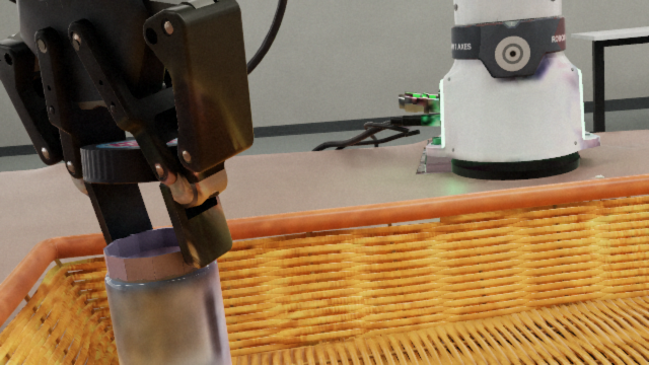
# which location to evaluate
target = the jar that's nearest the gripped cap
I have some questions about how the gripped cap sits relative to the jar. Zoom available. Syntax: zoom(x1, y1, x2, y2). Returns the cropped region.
zoom(10, 110, 200, 300)
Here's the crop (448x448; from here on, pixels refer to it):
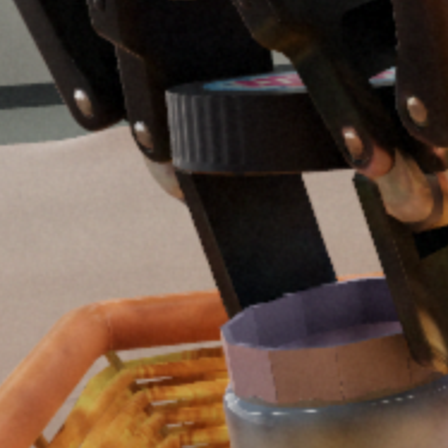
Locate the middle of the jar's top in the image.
[347, 309]
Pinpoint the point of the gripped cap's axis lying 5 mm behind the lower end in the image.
[321, 125]
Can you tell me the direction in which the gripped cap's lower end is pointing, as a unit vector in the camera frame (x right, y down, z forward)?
[0.05, 0.99, 0.15]
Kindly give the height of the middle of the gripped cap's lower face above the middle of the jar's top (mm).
30
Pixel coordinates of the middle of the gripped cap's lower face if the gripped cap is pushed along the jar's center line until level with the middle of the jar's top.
[348, 308]
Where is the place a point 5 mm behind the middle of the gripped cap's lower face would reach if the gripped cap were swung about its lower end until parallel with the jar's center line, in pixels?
[319, 126]
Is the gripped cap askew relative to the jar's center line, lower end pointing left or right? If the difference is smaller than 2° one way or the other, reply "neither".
left
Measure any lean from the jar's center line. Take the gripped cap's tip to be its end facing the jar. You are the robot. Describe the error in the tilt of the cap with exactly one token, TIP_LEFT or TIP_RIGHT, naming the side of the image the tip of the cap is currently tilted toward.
TIP_LEFT
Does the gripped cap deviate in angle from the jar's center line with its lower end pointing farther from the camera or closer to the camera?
closer
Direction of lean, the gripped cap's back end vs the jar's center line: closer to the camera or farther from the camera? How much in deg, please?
3° farther
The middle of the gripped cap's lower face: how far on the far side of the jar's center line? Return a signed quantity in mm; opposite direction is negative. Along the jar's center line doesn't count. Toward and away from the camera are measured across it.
+1
